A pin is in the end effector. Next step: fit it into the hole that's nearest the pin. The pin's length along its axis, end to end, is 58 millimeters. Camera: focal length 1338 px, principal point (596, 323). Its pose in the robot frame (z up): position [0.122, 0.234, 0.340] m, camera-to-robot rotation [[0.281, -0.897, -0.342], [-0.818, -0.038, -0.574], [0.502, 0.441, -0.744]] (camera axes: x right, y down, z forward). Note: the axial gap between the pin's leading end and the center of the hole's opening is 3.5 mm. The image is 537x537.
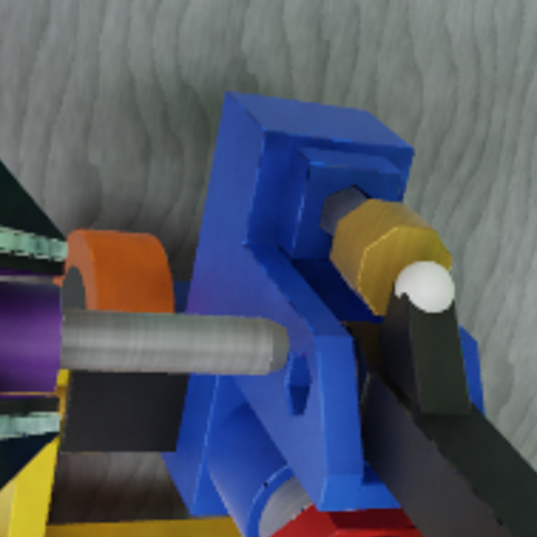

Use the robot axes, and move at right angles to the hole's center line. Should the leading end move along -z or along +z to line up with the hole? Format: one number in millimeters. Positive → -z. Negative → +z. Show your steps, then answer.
Move down in the image ≈ 5.1 mm, along [-0.89, 0.01, 0.45]
Move farther from the camera ≈ 2.8 mm, along [-0.45, -0.02, -0.89]
z: 5.1 × 0.45 + 2.8 × -0.89 = -0.2 mm
So: 0.2
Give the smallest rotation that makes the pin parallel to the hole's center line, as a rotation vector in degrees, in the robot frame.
[4, 0, -2]
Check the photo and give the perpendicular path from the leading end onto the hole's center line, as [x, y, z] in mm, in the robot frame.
[-5.8, 0.0, -0.2]
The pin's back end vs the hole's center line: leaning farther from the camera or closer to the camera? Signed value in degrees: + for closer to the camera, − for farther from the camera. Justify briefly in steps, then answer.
If it were straight, the pin would be seen about 69° from end-on
It's seen about 74° from end-on
Its back end leans 74 - 69 = 5° farther from the camera, so its leading end points closer to the camera
So: -5
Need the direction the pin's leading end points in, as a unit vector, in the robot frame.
[0.04, -1.00, 0.09]
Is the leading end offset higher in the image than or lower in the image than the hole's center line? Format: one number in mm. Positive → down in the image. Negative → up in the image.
-5.1
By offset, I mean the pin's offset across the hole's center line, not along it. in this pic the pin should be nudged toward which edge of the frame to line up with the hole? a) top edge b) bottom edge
b
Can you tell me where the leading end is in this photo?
(282, 347)
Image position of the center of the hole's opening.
(297, 383)
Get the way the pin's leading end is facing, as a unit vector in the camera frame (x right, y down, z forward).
[0.87, 0.04, 0.49]
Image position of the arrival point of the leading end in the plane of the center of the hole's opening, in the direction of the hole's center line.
(306, 348)
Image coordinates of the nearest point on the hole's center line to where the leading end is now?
(274, 382)
